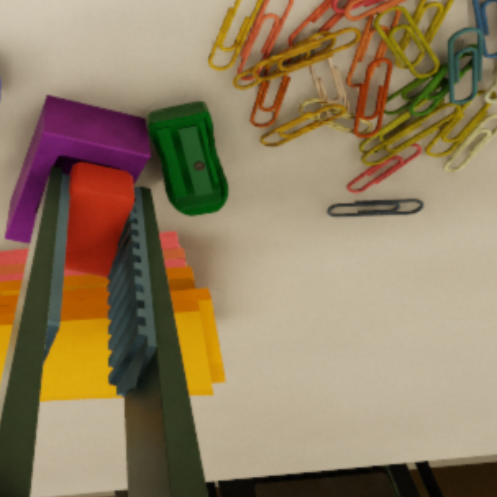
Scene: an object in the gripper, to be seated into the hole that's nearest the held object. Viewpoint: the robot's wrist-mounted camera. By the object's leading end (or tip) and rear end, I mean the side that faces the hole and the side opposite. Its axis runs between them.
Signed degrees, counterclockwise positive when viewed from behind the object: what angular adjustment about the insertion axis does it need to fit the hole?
-3
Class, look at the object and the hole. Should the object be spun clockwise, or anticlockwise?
clockwise
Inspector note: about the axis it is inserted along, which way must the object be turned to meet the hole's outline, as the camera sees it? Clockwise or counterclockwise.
clockwise
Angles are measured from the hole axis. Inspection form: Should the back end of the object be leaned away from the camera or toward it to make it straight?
The back end should be leaned 3° away from the camera.
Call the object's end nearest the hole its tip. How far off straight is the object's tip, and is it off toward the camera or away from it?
3°, away from the camera
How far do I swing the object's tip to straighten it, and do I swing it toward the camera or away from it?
3°, toward the camera
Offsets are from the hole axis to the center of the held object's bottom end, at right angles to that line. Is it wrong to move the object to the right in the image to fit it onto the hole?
Yes
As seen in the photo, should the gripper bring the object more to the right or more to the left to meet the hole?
It should bring it more to the left.
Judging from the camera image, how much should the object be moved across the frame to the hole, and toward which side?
5.0 mm toward the left
